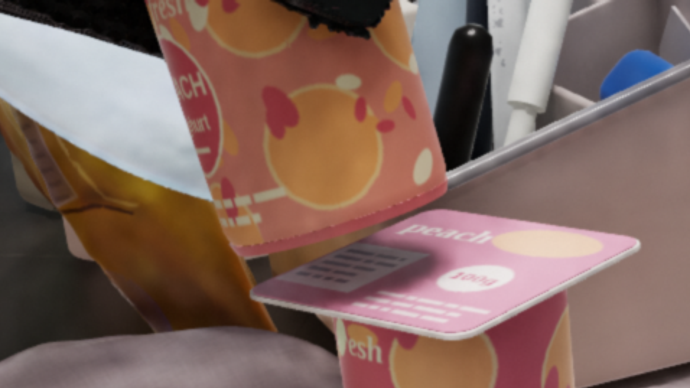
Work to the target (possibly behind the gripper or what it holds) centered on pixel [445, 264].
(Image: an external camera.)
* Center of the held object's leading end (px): (341, 221)
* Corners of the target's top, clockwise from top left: (238, 290), (434, 206), (651, 238), (459, 337)
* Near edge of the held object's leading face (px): (337, 236)
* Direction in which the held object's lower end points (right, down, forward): [0.29, 0.95, 0.15]
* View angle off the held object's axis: 83°
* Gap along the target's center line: 12 mm
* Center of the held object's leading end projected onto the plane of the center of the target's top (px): (349, 275)

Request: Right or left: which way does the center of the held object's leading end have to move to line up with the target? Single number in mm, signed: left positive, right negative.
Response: -21

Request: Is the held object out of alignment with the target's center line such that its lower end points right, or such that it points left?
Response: Right

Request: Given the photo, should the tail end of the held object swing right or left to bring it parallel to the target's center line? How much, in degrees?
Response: 10° right

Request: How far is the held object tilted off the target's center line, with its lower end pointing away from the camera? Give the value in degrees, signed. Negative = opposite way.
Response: -10
